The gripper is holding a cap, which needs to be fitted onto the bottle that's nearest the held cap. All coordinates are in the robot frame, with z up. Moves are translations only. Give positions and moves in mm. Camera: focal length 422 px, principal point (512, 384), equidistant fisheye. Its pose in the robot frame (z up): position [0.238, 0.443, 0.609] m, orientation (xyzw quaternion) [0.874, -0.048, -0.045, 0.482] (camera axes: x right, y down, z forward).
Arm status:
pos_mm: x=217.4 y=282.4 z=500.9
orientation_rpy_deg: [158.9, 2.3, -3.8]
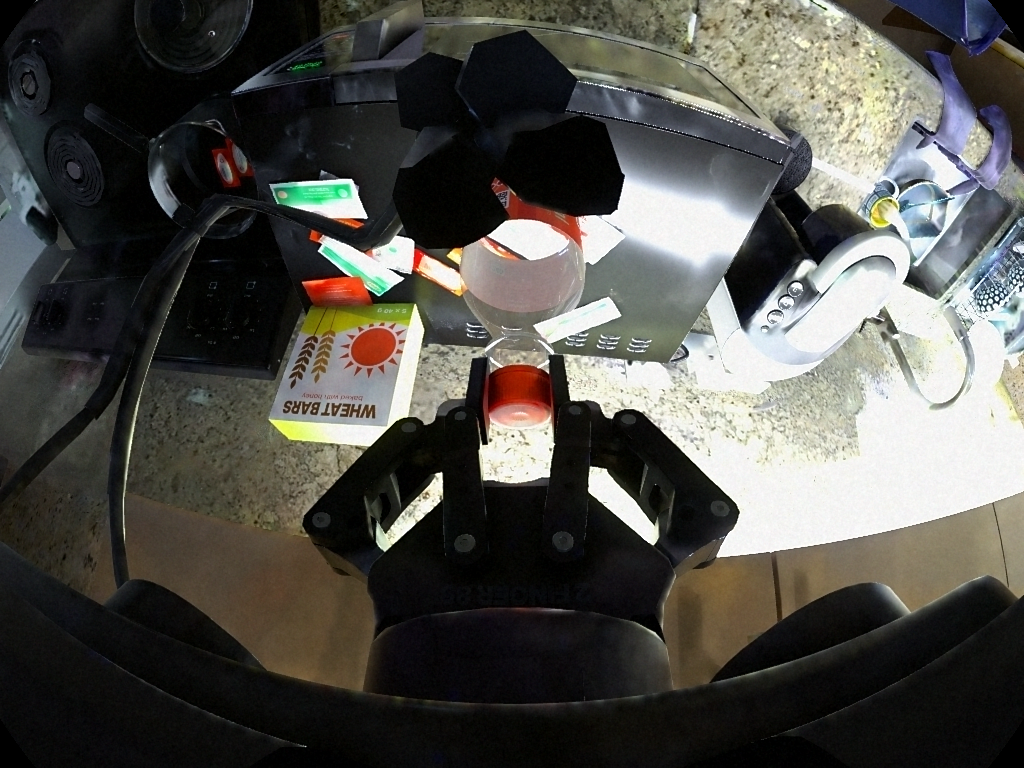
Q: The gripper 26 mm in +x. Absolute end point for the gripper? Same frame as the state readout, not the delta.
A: x=243.4 y=282.4 z=500.9
